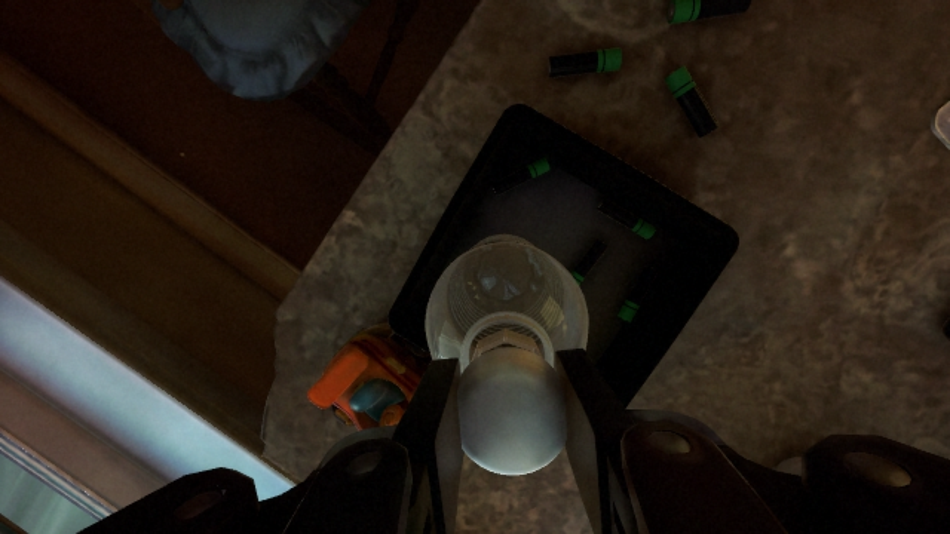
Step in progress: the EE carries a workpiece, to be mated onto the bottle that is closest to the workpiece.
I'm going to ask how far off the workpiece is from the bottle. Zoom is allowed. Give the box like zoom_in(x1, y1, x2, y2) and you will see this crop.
zoom_in(420, 310, 610, 500)
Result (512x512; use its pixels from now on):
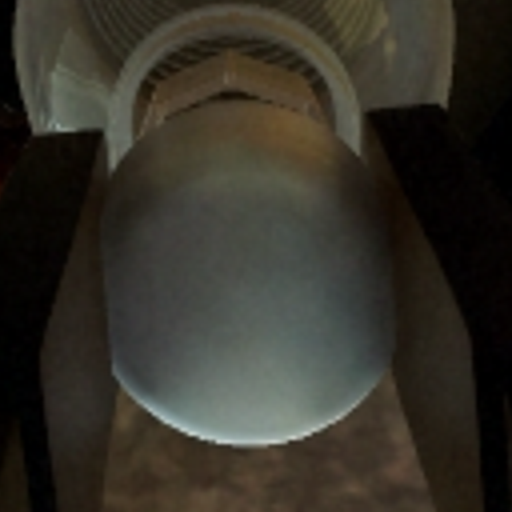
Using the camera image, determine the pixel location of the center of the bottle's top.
[235, 179]
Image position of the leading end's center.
[240, 241]
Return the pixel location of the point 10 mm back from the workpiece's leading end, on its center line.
[245, 299]
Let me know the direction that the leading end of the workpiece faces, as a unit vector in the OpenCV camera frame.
[0.05, -0.11, 0.99]
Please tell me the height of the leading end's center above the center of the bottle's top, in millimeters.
6.9
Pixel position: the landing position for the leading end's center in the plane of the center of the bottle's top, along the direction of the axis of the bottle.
[239, 208]
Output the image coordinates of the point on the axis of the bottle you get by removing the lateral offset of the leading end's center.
[236, 211]
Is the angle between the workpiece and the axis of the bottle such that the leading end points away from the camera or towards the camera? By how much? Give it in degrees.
1 degree away
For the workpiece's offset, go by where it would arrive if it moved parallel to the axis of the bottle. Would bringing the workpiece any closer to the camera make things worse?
No
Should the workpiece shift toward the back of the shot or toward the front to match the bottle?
Toward the front
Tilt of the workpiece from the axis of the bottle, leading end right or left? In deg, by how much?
1 degree left
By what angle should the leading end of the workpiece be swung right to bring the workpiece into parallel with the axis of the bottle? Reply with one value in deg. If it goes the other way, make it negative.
1
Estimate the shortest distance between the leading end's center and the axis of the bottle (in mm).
3.0
